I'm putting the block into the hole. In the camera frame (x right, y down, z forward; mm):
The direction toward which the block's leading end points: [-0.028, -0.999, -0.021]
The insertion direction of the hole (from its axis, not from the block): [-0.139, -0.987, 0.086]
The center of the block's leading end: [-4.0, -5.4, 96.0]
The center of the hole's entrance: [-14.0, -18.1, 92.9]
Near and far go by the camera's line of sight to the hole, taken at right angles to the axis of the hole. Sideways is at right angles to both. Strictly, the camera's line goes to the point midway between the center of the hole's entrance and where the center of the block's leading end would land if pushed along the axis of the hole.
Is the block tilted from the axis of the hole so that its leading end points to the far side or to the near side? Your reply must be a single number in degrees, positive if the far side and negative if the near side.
-7
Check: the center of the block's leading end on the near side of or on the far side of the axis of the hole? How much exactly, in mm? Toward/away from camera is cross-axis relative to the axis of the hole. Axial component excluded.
4 mm to the far side
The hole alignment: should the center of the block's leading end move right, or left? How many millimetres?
8 mm left
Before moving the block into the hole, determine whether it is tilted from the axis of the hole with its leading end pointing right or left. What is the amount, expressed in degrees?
6° right
